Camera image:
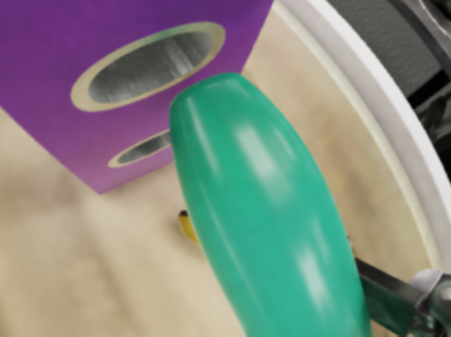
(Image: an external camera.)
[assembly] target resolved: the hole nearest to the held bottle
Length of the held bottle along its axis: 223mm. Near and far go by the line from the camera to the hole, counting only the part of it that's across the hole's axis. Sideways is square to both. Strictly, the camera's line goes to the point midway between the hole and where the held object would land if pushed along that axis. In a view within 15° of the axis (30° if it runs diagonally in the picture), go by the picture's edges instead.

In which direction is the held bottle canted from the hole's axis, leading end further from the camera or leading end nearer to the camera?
nearer
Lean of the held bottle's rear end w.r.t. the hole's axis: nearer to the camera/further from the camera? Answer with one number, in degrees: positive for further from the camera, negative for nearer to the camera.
+8.9
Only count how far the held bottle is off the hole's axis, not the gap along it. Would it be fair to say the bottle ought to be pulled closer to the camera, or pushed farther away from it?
pulled
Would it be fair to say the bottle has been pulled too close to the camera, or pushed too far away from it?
pushed
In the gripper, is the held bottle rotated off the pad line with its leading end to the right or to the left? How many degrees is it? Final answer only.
0.3° left
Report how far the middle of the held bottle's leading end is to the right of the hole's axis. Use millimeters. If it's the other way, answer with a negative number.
+10.3
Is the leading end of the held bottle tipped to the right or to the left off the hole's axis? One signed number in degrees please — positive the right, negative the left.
+4.4
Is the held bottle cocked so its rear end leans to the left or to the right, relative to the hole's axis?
left
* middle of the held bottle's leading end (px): [202, 84]
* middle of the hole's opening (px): [153, 68]
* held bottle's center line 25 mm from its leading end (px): [238, 154]
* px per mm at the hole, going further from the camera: 1.6
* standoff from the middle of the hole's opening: 10.4 mm
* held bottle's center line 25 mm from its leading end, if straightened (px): [244, 150]
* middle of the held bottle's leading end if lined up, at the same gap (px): [169, 94]
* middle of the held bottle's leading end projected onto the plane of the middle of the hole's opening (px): [186, 60]
